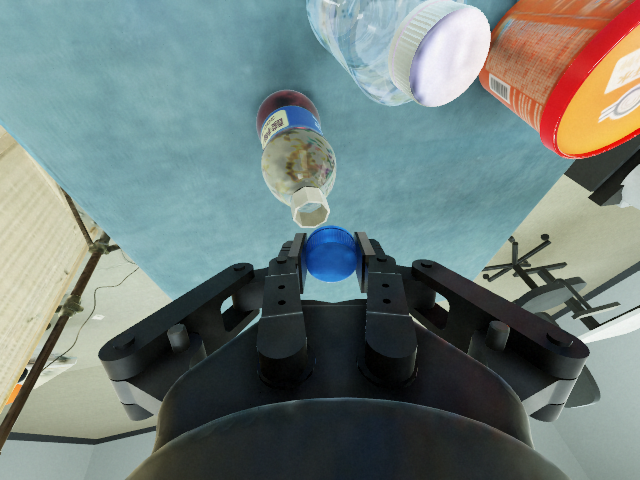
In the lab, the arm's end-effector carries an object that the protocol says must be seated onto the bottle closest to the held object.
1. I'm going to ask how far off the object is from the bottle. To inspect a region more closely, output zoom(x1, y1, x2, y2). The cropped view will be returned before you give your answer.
zoom(270, 160, 390, 280)
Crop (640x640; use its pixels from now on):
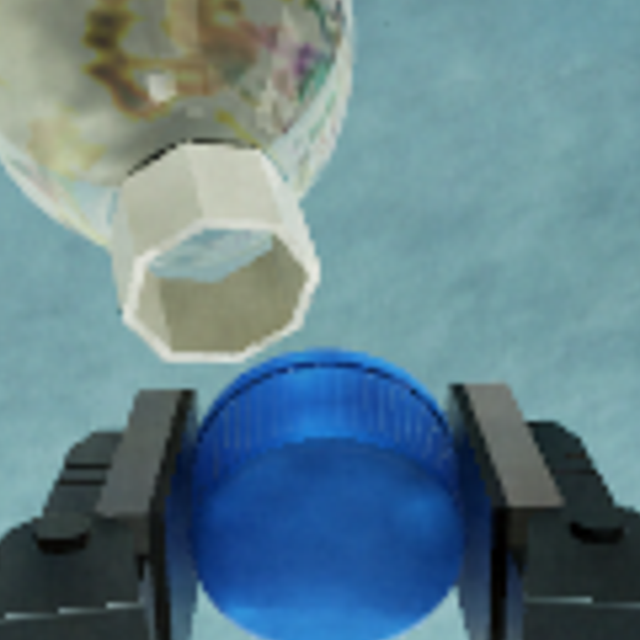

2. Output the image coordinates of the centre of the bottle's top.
(221, 294)

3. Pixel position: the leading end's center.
(323, 461)

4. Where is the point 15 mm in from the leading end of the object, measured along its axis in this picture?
(327, 538)

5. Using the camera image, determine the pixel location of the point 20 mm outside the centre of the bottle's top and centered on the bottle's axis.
(251, 411)

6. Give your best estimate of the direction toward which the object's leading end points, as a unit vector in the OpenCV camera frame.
[0.01, -0.53, 0.85]

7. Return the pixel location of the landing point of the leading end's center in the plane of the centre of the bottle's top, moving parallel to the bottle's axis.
(283, 326)

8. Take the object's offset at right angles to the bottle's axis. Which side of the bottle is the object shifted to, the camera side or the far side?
The far side, 8.3 mm.

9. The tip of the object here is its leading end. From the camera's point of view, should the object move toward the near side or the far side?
Toward the near side.

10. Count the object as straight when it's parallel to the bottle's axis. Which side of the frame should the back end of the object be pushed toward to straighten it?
Right

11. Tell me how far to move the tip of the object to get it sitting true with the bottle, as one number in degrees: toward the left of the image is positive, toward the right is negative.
8°

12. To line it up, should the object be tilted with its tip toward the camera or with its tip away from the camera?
Tilt it 19° with its tip toward the camera.

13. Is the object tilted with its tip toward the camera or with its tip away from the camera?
It's tilted 19° with its tip away from the camera.

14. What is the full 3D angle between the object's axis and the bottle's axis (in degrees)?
20°
